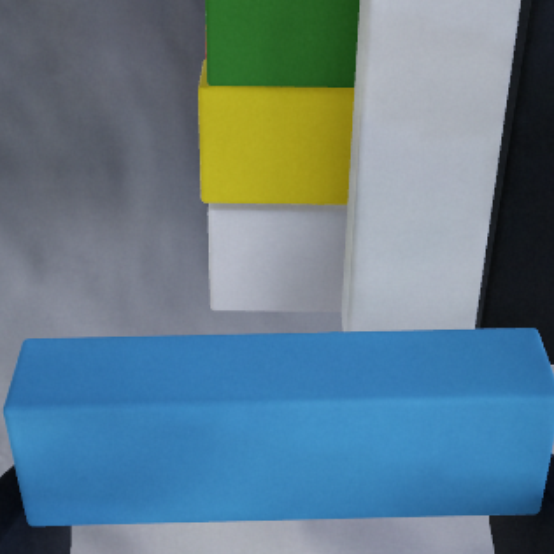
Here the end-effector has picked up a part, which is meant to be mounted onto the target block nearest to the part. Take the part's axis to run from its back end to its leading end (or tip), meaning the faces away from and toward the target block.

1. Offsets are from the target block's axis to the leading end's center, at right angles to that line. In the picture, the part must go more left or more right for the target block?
More left
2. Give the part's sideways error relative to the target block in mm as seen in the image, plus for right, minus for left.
+1 mm
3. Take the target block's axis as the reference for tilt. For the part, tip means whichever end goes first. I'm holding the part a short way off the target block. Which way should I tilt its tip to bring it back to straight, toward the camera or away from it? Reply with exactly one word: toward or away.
away
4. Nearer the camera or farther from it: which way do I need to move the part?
Nearer the camera.
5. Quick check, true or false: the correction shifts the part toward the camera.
True
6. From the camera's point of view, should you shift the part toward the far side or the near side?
The near side
